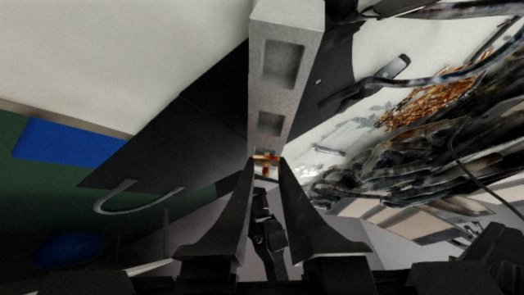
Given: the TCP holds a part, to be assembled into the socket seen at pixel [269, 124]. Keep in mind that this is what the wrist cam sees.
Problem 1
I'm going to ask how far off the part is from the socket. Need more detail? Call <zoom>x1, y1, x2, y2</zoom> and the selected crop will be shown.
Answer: <zoom>210, 90, 310, 190</zoom>
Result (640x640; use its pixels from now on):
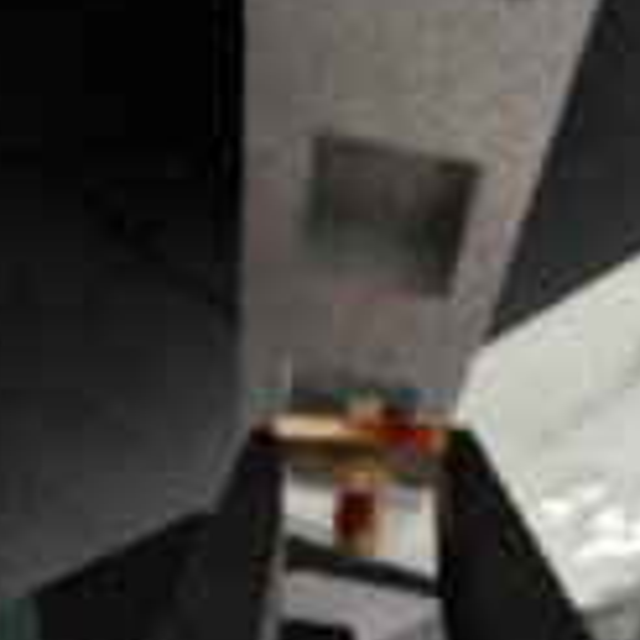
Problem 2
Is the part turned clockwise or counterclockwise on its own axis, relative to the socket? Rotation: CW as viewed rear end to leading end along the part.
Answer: Counterclockwise
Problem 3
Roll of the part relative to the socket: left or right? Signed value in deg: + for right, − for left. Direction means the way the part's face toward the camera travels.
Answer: -6
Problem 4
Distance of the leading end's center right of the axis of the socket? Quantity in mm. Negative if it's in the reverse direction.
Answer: +3.2
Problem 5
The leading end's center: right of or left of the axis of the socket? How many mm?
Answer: 3.2 mm right
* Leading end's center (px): (365, 402)
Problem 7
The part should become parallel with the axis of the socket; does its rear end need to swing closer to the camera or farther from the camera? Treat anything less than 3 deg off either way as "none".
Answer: Closer
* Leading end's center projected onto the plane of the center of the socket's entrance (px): (385, 310)
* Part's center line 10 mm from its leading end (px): (359, 480)
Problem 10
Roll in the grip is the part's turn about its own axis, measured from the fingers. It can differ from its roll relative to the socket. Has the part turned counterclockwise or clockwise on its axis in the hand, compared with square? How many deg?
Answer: 5 deg counterclockwise
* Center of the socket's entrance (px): (379, 220)
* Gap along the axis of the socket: 14.7 mm
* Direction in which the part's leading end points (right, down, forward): [0.08, -0.95, 0.30]
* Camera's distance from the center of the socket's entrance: 13.5 cm
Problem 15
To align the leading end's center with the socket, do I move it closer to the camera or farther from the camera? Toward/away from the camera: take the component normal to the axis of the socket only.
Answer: Closer
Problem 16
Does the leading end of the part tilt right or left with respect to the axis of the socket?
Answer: Left
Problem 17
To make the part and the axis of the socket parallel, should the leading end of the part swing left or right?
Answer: Right
